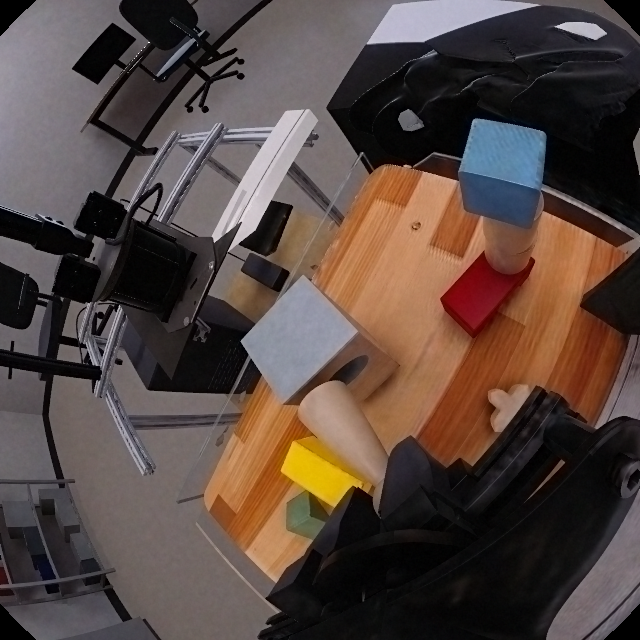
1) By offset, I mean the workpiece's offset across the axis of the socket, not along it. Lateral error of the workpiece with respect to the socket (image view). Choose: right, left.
Left
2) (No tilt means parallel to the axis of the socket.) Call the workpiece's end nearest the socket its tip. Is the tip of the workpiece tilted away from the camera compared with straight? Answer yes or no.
yes
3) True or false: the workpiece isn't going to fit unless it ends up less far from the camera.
False
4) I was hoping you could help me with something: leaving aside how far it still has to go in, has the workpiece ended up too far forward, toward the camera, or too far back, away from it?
forward
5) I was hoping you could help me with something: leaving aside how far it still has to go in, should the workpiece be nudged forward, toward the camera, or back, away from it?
back
